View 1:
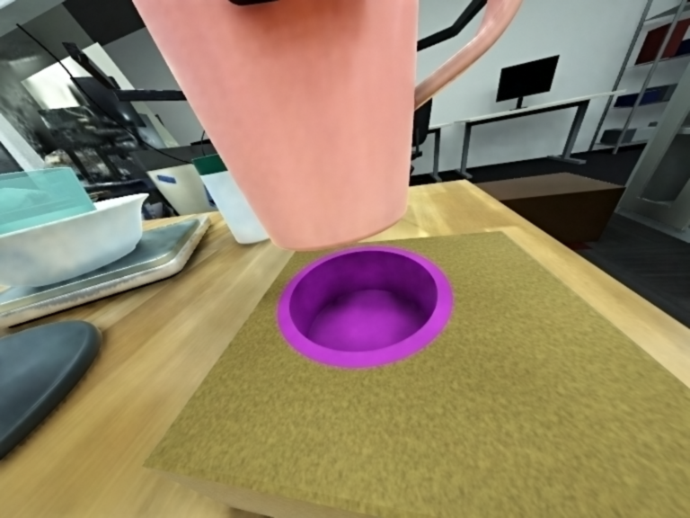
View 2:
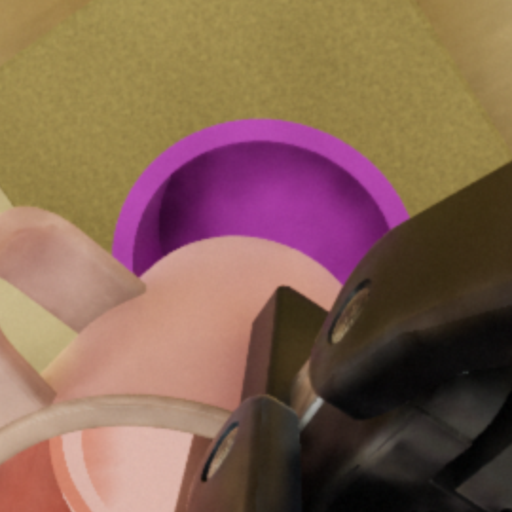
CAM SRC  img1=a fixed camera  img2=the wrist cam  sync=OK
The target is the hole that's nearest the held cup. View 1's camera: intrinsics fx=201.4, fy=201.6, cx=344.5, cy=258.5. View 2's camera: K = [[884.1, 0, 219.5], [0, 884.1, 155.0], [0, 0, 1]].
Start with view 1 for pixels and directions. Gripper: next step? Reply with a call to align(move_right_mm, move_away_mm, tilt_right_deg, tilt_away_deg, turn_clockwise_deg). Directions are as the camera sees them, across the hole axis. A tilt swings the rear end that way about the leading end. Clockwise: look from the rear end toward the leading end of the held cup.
align(3.4, -4.5, 3, -5, 0)
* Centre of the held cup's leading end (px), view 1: (338, 223)
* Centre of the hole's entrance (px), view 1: (359, 286)
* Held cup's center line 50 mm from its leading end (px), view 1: (292, 36)
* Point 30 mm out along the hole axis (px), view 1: (347, 216)
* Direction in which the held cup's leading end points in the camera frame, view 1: [0.22, 0.88, 0.43]
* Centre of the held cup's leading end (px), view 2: (244, 347)
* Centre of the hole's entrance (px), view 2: (262, 271)
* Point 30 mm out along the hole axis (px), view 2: (245, 327)
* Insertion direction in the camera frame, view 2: [0.15, -0.22, 0.96]
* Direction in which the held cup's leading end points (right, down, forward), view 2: [0.18, -0.31, 0.93]
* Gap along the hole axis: 26.4 mm
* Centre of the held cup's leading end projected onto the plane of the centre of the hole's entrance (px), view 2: (259, 295)
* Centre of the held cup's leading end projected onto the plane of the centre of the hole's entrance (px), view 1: (350, 281)
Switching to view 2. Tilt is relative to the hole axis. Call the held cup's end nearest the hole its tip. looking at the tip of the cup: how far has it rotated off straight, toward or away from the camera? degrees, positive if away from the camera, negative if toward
-5.7°
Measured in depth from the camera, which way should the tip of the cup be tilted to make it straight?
Away from the camera
